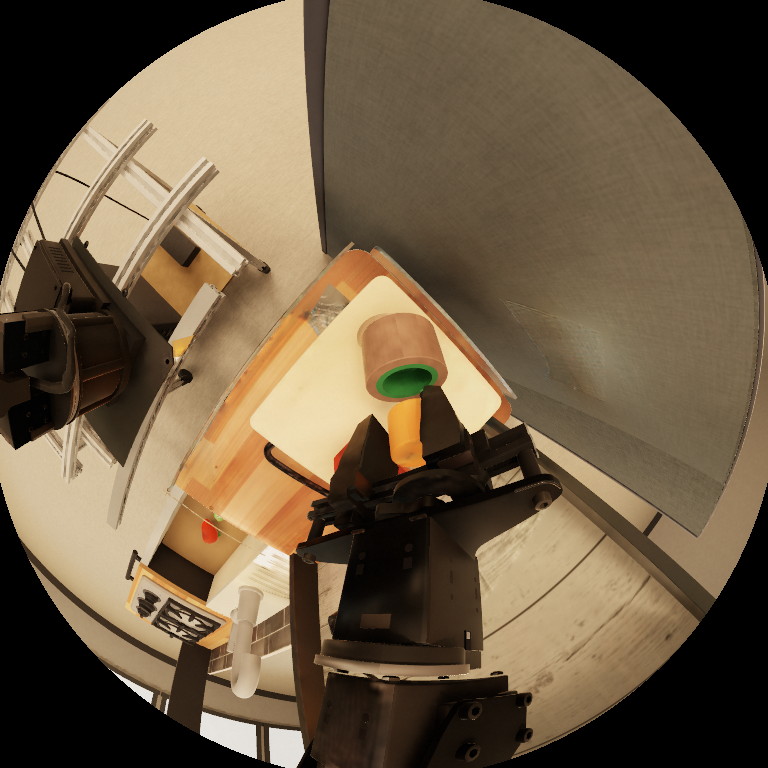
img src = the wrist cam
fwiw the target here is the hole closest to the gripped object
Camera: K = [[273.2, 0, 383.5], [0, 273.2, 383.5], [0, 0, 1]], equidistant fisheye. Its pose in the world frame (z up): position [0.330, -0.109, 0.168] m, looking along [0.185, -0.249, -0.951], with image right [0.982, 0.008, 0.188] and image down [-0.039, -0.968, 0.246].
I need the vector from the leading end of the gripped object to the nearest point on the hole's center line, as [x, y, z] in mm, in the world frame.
[0.0, 2.0, 1.9]
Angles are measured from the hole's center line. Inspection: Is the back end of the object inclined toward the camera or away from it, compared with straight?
The back end is inclined 14° toward the camera.
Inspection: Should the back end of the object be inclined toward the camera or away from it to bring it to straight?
The back end should be inclined 14° away from the camera.
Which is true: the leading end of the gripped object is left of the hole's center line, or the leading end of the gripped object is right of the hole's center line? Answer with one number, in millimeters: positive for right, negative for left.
-0.8
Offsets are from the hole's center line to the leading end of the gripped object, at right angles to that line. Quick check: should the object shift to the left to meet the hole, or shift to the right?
It should shift to the right.
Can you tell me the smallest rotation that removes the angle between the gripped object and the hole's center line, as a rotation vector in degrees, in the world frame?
[13, 4, 3]
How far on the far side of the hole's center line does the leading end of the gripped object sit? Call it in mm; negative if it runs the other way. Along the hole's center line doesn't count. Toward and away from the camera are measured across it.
2.6
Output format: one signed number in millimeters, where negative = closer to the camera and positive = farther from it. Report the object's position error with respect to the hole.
2.6
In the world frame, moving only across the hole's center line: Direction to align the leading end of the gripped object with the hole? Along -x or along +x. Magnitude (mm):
0.0 mm
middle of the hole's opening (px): (407, 382)
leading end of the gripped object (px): (412, 414)
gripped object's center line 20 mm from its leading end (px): (418, 446)
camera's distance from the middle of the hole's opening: 15.1 cm
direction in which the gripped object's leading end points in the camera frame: [-0.08, -0.70, 0.71]
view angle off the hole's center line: 59°
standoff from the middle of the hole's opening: 18.2 mm
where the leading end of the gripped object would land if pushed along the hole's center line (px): (406, 385)
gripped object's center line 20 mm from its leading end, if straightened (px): (419, 450)
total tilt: 14°
